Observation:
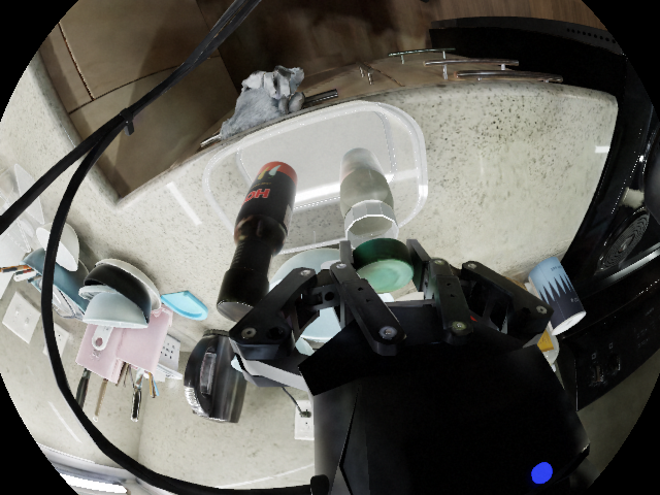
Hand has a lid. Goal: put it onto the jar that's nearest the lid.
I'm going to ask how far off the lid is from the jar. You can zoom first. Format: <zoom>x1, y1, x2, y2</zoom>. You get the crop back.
<zoom>330, 190, 440, 300</zoom>
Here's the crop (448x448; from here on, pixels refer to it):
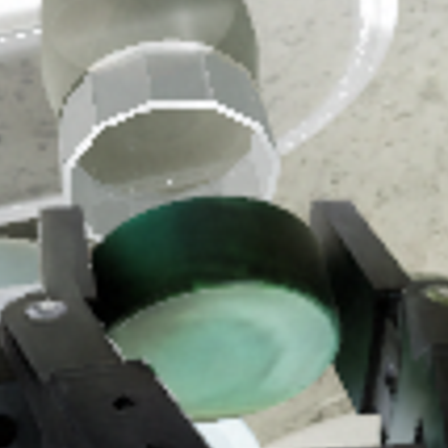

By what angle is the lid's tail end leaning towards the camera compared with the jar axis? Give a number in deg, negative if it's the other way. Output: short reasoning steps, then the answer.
If it were straight, the lid would be seen about 51° from end-on
It's seen about 52° from end-on
Its tail end leans 52 - 51 = 1° further from the camera, so its leading end points nearer to the camera
Answer: -1

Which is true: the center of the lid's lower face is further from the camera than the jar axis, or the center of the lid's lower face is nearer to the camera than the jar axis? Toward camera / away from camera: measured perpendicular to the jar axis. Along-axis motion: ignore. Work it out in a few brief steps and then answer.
Leading end at [200, 276], jar at [171, 184]
Gap along the axis ≈ 9.4 mm
Pushed straight on, it lands at [193, 235]
Its miss has a component of 54.7 px further from the camera
Scale that way ≈ 4.04 px/mm
Offset = 54.7 / 4.04 = 13.5 mm
Answer: Further

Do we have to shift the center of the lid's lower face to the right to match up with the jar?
No
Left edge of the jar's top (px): [62, 203]
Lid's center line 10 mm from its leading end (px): [208, 324]
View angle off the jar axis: 45 deg
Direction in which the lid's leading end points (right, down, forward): [0.00, -0.75, 0.66]
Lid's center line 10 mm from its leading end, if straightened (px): [207, 323]
